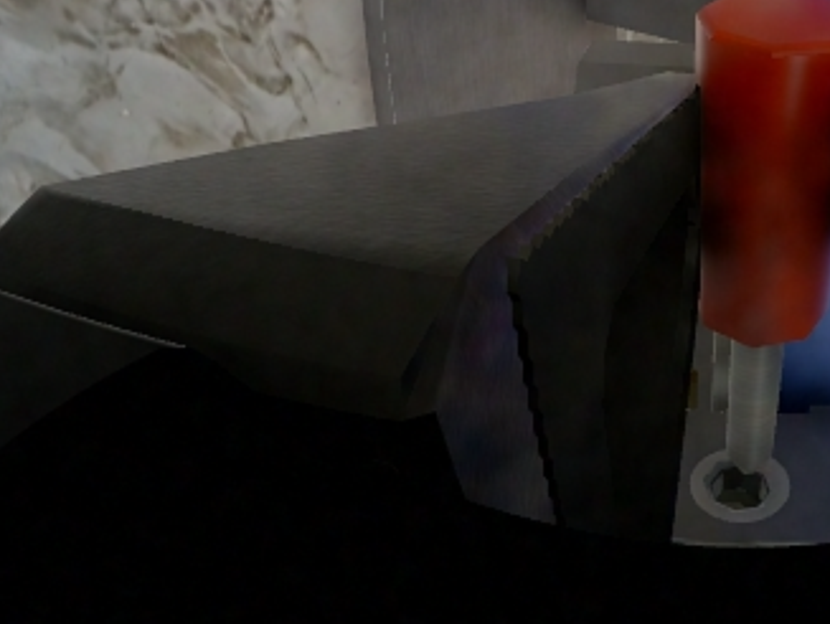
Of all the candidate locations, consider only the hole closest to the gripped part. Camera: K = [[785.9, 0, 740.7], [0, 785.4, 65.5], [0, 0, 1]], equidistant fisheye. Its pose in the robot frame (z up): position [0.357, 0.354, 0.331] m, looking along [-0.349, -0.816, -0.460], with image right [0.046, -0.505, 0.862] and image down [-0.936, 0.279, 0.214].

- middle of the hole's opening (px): (740, 484)
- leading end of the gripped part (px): (747, 467)
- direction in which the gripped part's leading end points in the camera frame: [-0.04, 0.90, 0.44]
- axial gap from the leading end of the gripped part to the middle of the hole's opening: 4.6 mm
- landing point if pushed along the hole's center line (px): (746, 484)
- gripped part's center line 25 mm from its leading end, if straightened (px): (757, 352)

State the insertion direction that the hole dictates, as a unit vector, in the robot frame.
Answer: [-1.00, 0.00, 0.00]

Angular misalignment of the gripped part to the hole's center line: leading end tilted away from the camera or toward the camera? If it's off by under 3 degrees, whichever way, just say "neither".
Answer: away

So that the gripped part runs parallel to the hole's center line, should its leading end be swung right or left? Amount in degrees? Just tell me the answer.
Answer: 0 degrees
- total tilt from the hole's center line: 6 degrees
